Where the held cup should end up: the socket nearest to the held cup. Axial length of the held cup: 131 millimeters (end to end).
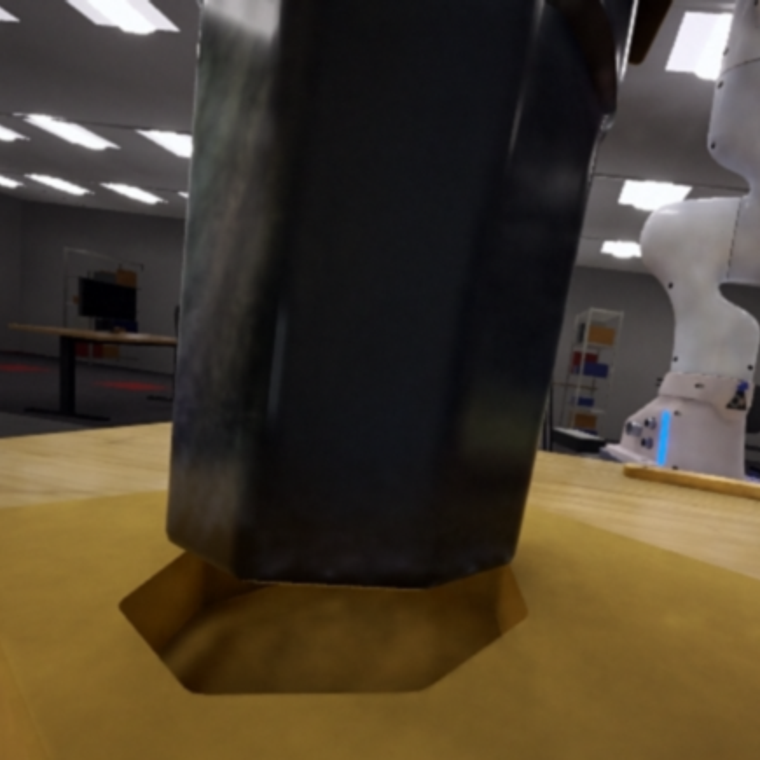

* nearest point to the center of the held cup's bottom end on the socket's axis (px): (357, 548)
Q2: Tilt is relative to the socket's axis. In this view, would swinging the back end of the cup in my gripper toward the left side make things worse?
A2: No
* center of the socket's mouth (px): (354, 573)
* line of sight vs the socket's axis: 64°
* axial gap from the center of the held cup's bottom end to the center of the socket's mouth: 4 mm
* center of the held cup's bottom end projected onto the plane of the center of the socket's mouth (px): (358, 562)
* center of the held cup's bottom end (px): (361, 539)
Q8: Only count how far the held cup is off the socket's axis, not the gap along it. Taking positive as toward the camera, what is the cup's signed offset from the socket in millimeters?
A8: -4 mm
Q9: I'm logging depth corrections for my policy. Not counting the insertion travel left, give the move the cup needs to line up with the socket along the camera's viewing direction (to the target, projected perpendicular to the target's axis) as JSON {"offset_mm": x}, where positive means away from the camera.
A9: {"offset_mm": -4}
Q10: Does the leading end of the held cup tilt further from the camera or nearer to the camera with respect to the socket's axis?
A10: nearer
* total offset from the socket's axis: 4 mm
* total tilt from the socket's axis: 8°
